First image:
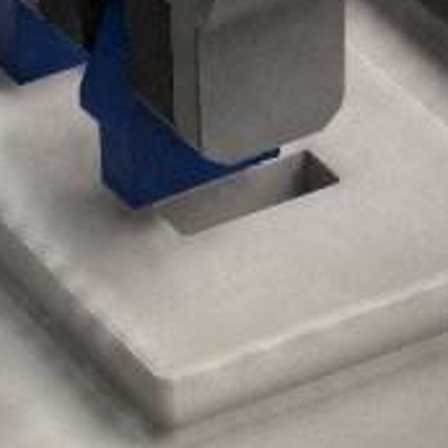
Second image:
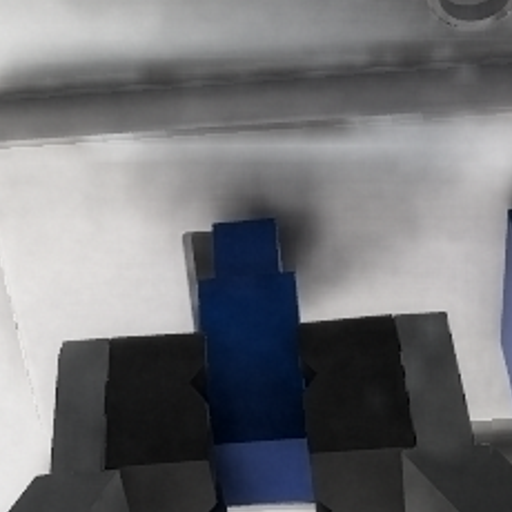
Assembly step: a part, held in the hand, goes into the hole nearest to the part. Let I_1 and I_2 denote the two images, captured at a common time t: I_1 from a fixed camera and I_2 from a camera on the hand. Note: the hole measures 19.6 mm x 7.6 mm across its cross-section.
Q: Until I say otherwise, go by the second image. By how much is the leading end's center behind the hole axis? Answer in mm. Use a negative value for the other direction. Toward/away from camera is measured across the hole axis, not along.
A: -4.7

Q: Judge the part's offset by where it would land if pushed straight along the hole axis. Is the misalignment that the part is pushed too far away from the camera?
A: No
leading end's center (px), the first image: [191, 168]
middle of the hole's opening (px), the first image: [245, 191]
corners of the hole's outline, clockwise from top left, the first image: [148, 203], [305, 147], [342, 180], [183, 236]
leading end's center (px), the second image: [252, 280]
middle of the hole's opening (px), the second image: [223, 293]
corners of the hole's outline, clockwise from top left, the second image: [181, 233], [250, 229], [262, 348], [198, 352]
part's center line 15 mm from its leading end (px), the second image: [259, 388]
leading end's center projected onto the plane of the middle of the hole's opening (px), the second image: [251, 263]
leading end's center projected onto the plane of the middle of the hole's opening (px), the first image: [192, 189]

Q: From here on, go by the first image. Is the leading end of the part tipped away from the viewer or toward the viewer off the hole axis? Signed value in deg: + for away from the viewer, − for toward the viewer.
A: -1
